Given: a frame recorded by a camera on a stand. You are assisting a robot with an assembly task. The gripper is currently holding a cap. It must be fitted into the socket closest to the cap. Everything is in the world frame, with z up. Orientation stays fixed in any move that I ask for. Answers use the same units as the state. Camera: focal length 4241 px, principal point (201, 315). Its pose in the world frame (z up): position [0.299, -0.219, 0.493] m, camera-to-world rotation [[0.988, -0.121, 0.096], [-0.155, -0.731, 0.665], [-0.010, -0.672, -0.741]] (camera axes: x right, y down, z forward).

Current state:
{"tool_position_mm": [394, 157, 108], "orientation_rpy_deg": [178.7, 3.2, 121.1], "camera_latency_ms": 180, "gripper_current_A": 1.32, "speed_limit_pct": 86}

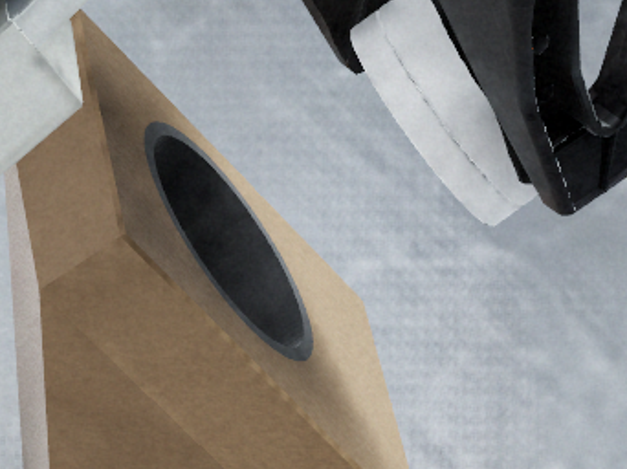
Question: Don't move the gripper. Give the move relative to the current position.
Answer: [0, 0, 0]
